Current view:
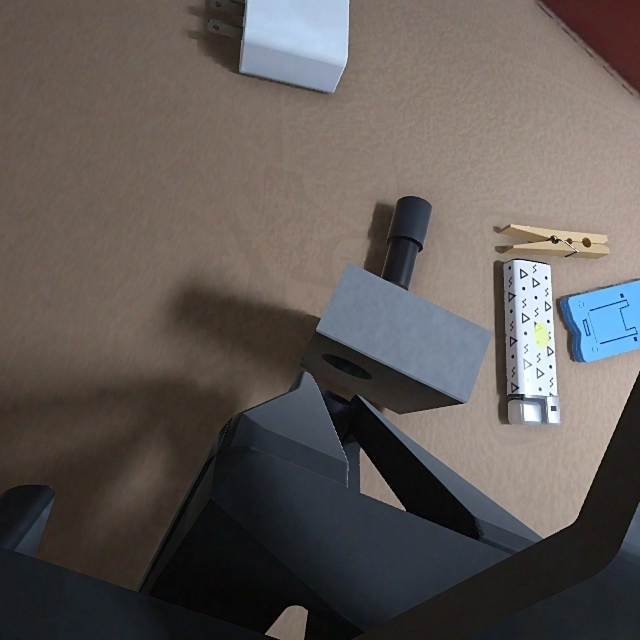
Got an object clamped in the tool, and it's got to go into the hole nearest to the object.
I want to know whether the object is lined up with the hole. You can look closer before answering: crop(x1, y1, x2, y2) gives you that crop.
crop(290, 320, 400, 430)
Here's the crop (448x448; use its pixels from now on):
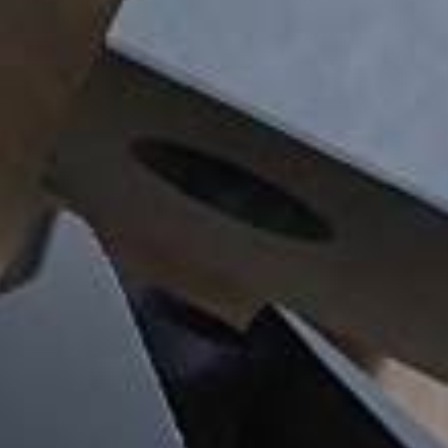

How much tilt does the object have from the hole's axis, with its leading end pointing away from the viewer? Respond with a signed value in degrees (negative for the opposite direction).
-16

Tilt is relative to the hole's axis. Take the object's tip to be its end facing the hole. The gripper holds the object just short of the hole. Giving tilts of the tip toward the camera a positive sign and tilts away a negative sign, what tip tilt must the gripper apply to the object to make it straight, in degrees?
-16°

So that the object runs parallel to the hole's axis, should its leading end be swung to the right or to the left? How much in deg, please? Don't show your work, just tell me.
0°

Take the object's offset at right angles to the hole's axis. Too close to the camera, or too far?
Too close.

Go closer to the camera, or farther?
Farther.
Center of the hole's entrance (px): (230, 191)
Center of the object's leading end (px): (169, 307)
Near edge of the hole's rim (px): (241, 167)
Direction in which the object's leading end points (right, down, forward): [0.42, -0.91, 0.02]
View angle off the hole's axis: 77°
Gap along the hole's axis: 13 mm
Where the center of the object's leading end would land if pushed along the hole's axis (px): (234, 163)
